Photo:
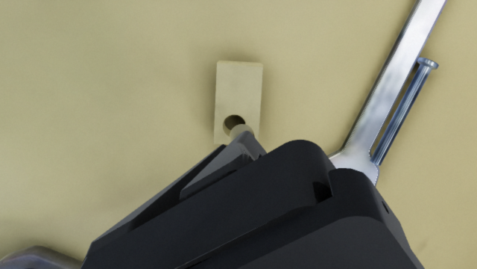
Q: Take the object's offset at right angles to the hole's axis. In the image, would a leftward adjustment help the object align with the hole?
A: Yes
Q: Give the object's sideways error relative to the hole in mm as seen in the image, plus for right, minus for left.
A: +4 mm
